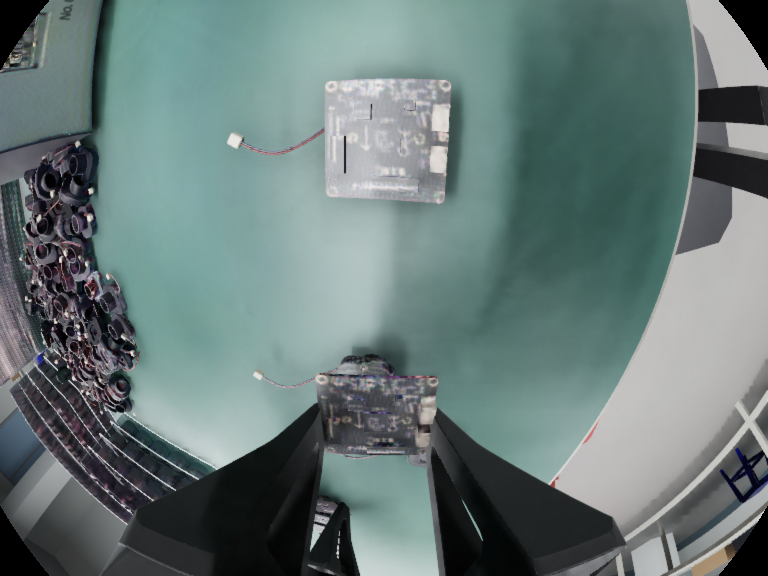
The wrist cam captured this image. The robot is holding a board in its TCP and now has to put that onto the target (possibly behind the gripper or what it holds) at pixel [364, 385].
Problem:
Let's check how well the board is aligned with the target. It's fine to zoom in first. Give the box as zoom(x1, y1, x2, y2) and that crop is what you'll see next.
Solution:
zoom(280, 270, 520, 510)
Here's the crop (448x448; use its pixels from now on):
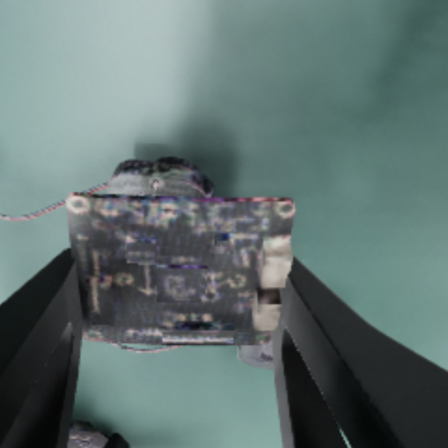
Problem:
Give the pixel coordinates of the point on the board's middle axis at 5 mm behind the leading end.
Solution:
x=178, y=294
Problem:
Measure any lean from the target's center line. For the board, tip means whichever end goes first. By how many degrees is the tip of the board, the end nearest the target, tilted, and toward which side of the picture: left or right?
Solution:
10.3° to the left
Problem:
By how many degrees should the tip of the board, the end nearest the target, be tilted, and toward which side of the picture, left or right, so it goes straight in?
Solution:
10.3° to the right
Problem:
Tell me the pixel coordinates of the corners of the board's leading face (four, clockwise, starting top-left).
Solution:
x=66, y=189, x=294, y=194, x=269, y=337, x=84, y=333
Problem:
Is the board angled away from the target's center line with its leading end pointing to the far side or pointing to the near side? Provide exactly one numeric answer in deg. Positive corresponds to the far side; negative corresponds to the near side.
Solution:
8.1
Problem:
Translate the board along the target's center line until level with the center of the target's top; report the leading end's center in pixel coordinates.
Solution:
x=206, y=179
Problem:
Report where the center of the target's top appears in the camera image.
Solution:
x=158, y=215
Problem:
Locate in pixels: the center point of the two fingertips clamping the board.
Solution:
x=178, y=277
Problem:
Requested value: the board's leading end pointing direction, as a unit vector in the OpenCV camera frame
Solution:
[-0.01, -0.35, 0.94]
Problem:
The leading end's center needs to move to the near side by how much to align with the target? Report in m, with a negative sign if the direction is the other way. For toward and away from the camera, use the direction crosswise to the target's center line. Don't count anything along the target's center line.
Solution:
-0.016
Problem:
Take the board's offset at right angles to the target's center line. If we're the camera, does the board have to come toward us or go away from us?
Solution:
away from us
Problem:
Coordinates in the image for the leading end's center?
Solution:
x=178, y=275
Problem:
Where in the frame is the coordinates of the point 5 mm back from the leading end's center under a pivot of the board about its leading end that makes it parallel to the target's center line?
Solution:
x=172, y=295
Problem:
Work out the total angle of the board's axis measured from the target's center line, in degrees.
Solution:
13.1
